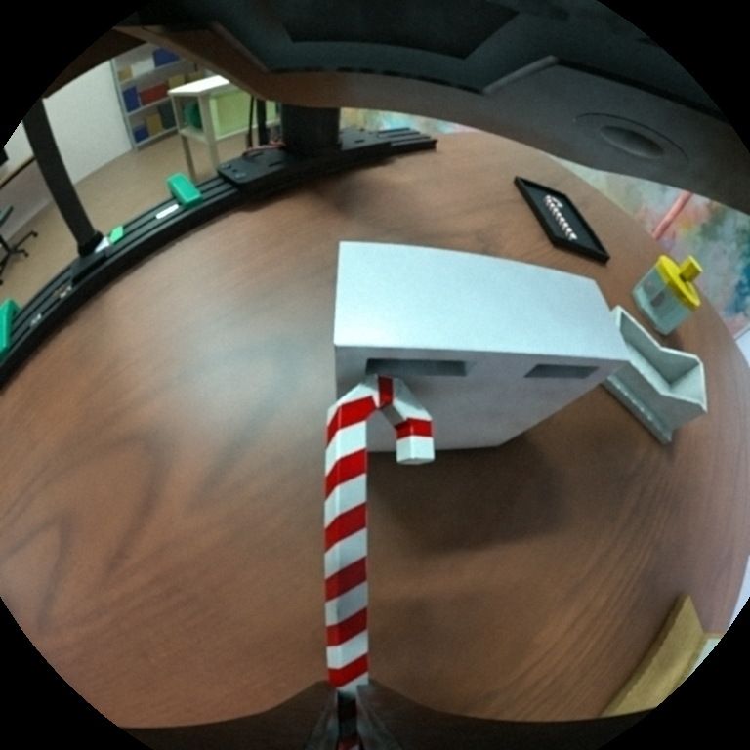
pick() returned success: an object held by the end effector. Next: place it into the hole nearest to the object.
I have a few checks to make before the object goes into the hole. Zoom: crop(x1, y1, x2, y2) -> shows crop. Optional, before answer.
crop(190, 260, 650, 720)
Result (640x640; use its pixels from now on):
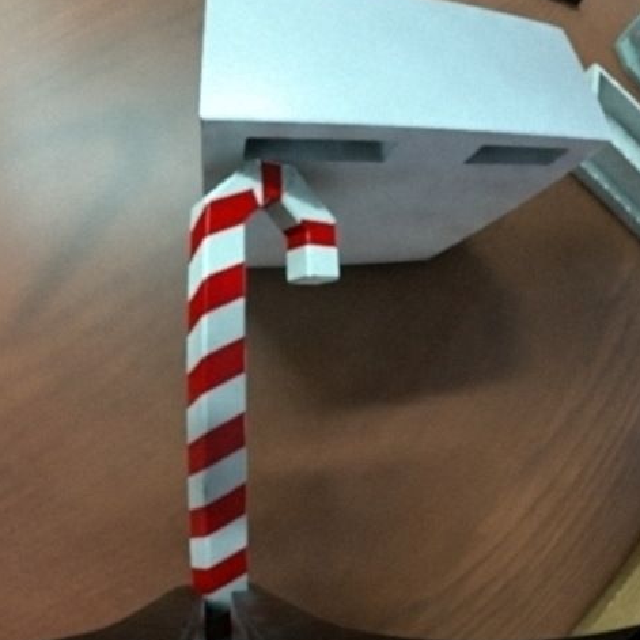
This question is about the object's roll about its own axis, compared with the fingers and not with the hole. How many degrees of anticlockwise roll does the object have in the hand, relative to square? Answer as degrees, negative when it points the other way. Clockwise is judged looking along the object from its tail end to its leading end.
-24
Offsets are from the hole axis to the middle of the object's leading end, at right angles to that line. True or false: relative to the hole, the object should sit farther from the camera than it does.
False
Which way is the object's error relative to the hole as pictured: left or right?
Left
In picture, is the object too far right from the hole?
No
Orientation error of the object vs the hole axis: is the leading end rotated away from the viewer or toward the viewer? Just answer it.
toward
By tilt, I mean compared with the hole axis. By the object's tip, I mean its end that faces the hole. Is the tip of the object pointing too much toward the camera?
Yes
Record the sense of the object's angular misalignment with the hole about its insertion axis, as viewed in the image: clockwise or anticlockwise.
clockwise
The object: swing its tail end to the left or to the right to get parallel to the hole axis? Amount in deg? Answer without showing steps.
right, 2 deg
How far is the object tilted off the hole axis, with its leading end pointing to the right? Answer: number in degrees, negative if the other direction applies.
2
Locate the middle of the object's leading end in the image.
[266, 168]
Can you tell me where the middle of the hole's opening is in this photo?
[321, 150]
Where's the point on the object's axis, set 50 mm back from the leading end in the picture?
[270, 468]
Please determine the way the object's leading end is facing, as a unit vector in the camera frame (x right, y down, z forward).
[-0.01, -0.91, 0.42]
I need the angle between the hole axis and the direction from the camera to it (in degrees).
63 deg
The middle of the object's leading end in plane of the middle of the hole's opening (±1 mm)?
yes
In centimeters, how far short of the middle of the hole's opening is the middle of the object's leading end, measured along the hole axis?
0.09 cm
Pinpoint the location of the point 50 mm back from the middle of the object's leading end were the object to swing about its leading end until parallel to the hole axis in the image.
[279, 471]
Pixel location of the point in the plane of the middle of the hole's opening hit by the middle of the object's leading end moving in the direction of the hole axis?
[266, 164]
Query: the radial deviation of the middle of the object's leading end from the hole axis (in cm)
1.01 cm
